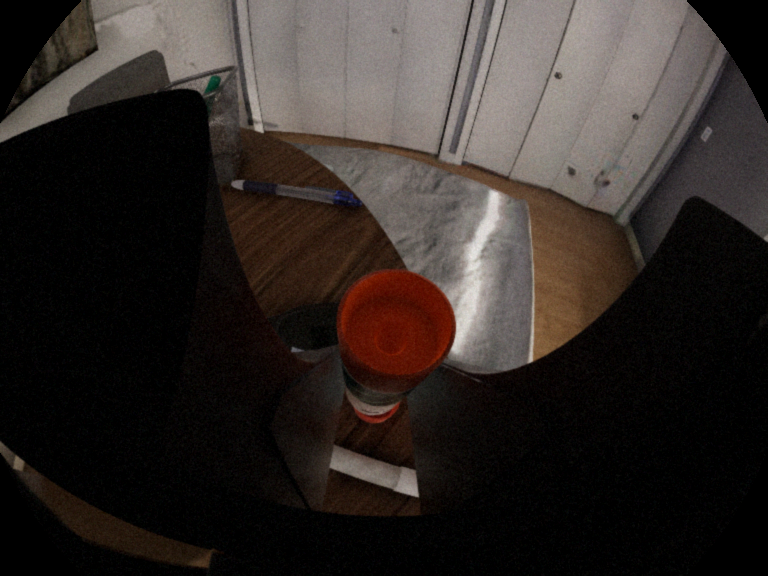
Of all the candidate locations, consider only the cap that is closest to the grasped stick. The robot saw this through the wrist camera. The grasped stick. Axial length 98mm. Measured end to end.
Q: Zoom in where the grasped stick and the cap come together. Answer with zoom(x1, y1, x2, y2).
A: zoom(290, 320, 420, 450)
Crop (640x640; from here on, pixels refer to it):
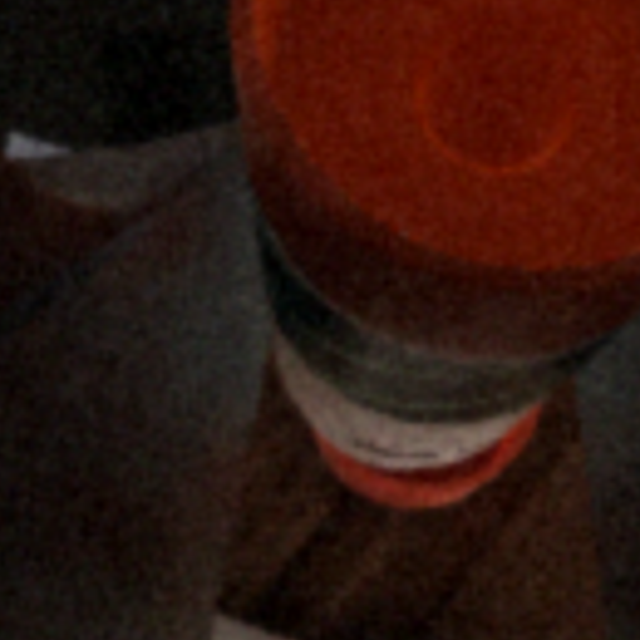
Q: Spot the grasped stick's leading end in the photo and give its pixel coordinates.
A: (401, 362)
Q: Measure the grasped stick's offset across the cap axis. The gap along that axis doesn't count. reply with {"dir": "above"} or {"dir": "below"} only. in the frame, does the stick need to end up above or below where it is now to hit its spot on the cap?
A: {"dir": "below"}
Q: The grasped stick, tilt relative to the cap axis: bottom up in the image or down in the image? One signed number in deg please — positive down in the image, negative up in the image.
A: -0.5
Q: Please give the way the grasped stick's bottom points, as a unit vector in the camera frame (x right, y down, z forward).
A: [-0.10, 0.50, 0.86]
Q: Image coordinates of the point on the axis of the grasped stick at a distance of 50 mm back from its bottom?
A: (440, 254)
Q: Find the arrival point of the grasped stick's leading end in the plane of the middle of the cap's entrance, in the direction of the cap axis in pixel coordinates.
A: (399, 368)
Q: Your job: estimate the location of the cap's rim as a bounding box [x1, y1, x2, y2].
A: [313, 272, 534, 485]
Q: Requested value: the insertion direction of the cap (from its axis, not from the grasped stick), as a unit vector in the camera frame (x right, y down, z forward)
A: [-0.08, 0.51, 0.85]
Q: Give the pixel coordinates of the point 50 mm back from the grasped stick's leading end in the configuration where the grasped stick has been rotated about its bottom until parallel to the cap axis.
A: (427, 248)
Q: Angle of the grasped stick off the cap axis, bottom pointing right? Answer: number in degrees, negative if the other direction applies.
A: -1.1
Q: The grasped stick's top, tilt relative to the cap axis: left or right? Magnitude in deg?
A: right, 1.1°
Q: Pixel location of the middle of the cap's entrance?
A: (424, 377)
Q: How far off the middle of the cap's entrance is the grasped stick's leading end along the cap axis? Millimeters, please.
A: Can't tell exactly from nearly end-on: roughly 0 to 6 mm. A look from the side would help.
